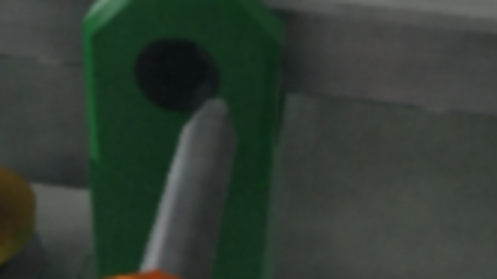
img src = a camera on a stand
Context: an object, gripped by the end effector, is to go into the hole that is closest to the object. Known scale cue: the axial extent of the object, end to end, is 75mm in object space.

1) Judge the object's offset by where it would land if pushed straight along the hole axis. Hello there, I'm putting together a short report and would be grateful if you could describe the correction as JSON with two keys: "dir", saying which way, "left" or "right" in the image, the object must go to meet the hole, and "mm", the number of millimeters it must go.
{"dir": "left", "mm": 5.7}
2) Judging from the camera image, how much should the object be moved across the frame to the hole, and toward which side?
5.7 mm toward the left
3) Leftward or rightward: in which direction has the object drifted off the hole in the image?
Rightward
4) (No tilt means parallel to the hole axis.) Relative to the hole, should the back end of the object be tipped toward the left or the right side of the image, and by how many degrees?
Toward the left side, 2 degrees
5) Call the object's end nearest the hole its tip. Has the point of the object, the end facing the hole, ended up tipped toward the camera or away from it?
Away from it
